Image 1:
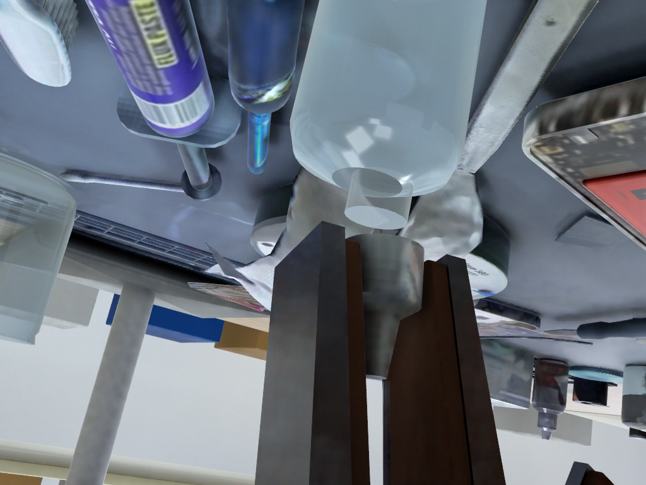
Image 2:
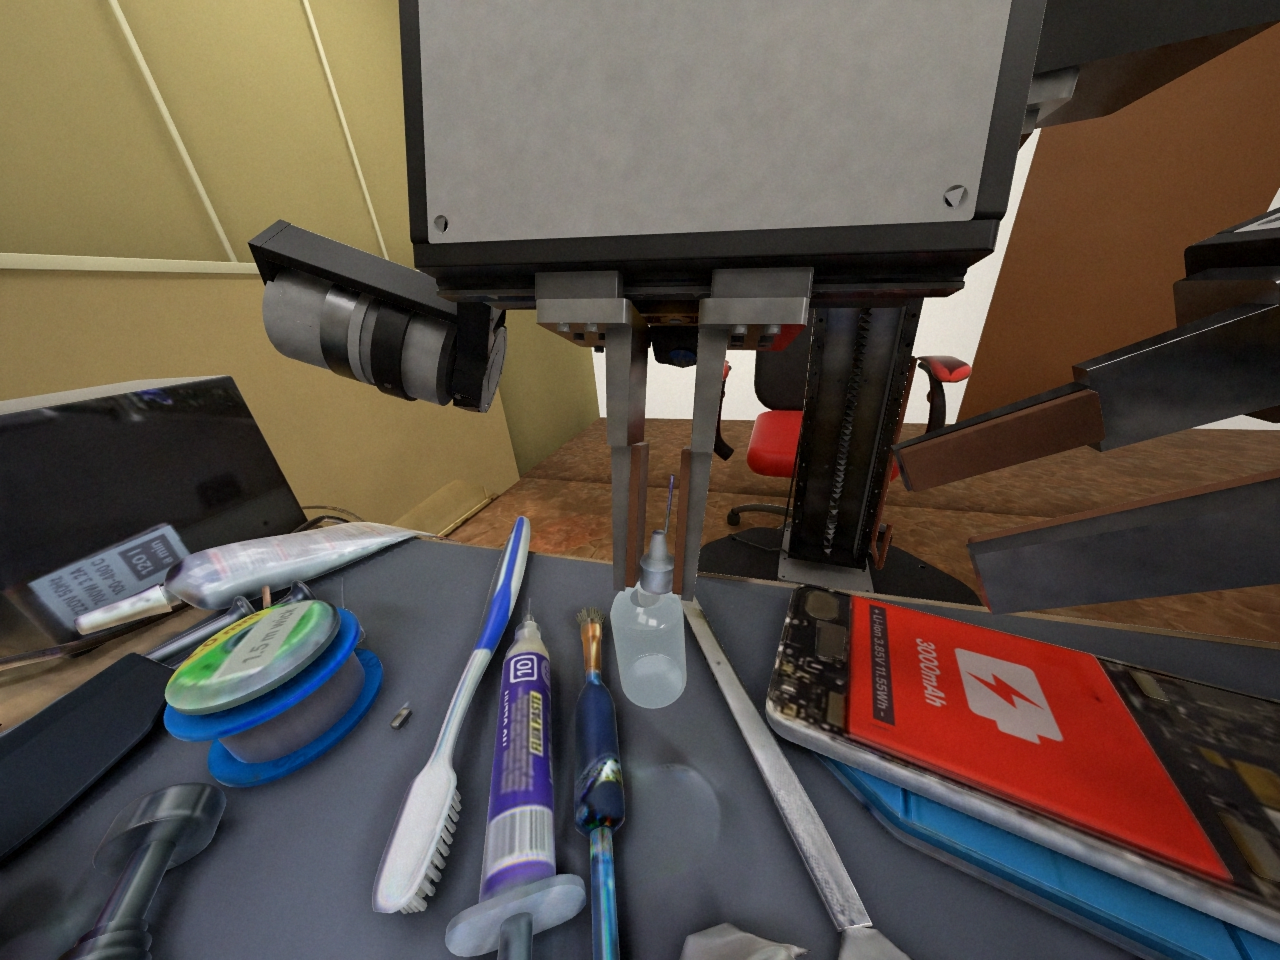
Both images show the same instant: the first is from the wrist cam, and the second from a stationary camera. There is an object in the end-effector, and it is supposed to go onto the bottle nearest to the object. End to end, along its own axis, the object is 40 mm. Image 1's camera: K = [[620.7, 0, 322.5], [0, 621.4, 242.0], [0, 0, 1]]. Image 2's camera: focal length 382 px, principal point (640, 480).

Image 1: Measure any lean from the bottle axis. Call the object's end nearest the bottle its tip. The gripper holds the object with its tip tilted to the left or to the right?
The tip is tilted to the left.
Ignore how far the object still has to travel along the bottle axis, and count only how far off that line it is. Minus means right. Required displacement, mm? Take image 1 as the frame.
1.8 mm
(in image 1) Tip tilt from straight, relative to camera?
4° away from the camera.
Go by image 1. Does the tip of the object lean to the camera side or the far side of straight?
It leans to the far side, by 4°.
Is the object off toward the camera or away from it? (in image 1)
away
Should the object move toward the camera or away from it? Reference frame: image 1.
toward
